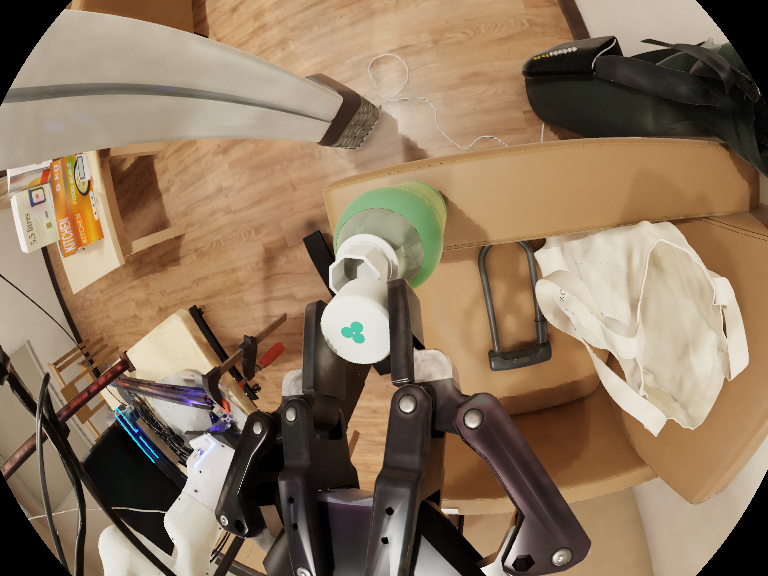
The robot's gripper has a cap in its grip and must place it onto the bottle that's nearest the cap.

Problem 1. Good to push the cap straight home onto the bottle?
Not yet. Shift the cap 8 mm left and 11 mm toward the top of the picture. Then slide it straight on.
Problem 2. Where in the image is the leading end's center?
(369, 310)
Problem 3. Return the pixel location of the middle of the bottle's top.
(353, 280)
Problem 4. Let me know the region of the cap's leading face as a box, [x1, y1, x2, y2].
[336, 277, 404, 340]
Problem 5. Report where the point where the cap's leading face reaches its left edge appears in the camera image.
(336, 307)
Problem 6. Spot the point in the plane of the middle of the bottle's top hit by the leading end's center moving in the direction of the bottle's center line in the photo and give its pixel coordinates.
(372, 305)
